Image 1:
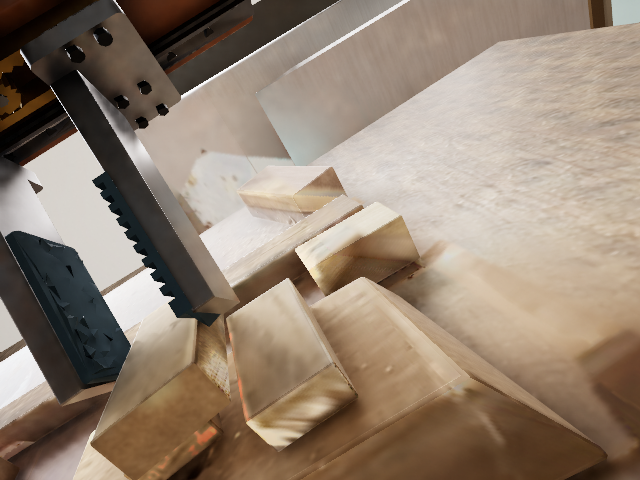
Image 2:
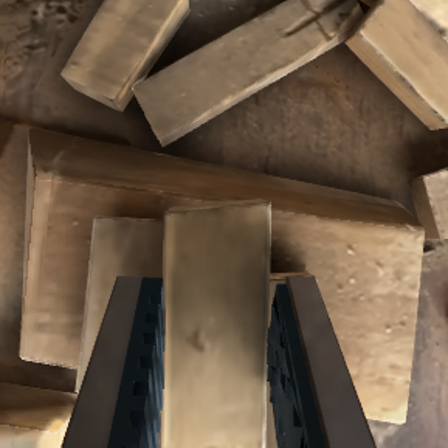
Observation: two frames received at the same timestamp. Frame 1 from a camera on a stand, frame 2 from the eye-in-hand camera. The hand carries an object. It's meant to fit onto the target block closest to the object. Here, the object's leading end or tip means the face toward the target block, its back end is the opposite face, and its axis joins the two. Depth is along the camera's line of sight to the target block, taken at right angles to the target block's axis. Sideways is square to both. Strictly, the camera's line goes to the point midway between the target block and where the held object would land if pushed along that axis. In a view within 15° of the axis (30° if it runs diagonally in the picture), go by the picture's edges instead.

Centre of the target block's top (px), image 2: (131, 304)
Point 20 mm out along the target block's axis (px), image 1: (229, 286)
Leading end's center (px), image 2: (214, 307)
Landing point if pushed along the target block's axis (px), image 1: (205, 382)
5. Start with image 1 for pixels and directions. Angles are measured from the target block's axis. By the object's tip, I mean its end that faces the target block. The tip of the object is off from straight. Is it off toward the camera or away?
toward
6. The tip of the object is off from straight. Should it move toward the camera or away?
away
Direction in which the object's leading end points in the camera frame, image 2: [-0.04, 0.02, 1.00]
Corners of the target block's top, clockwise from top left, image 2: (92, 214), (185, 219), (173, 400), (72, 396)
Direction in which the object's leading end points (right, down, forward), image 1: [0.52, 0.79, 0.34]
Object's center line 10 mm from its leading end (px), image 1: (167, 344)
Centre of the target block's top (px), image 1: (270, 336)
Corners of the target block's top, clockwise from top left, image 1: (224, 317), (288, 275), (335, 362), (243, 426)
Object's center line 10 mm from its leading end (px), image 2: (214, 324)
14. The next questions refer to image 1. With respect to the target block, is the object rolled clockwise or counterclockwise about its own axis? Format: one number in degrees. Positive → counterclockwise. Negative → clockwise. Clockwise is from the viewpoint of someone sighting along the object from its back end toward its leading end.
2
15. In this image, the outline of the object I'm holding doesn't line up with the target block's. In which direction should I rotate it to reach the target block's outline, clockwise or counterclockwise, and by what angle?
Clockwise, 2°.
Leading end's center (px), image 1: (192, 370)
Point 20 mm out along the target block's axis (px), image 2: (109, 322)
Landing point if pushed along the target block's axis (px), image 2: (214, 303)
